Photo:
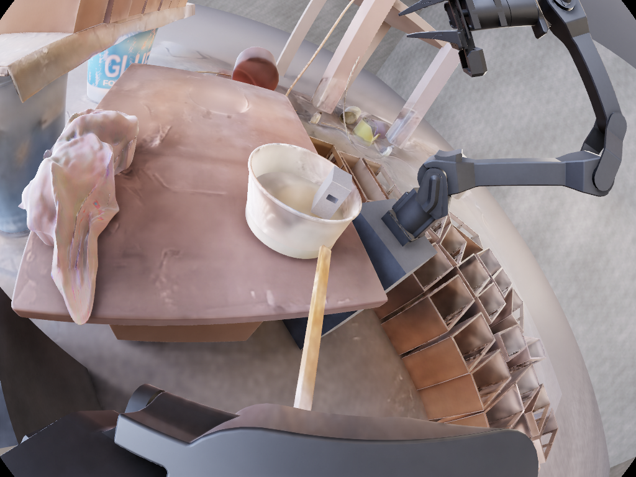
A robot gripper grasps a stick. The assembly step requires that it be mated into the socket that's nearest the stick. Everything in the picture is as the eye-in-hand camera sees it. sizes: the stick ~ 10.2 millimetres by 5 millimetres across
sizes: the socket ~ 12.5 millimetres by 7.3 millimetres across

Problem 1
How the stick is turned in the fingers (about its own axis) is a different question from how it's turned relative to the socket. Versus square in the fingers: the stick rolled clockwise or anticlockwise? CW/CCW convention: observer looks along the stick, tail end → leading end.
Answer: clockwise
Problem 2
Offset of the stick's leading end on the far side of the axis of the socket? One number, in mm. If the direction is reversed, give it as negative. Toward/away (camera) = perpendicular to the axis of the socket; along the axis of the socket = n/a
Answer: 0.0
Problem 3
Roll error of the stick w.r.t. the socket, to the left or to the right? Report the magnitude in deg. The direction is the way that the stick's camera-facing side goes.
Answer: Can't tell exactly from this view: probably between 5.0 deg right and 35.0 deg right. I'd look again from closer, or from another side.
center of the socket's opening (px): x=332, y=199
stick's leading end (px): x=325, y=248
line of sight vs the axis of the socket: 34.9 deg
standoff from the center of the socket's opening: 74.9 mm
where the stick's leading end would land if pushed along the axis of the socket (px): x=332, y=199
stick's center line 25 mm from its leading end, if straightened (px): x=322, y=271
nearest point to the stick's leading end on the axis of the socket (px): x=325, y=248
